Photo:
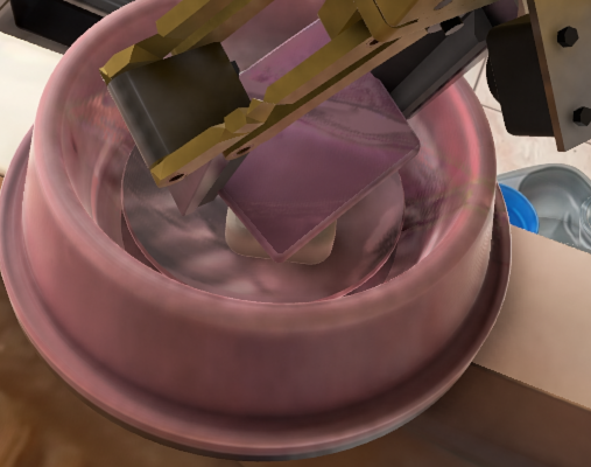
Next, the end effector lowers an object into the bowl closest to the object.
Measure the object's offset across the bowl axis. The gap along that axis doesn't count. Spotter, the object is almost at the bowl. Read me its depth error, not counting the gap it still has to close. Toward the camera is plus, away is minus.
+5.7 mm

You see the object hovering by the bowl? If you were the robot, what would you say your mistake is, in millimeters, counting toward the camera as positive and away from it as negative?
+5.7 mm

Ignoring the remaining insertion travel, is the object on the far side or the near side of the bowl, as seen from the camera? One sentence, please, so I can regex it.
It is on the near side.

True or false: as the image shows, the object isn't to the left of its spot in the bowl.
True

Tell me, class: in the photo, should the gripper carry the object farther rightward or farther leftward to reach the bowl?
It should carry it farther leftward.
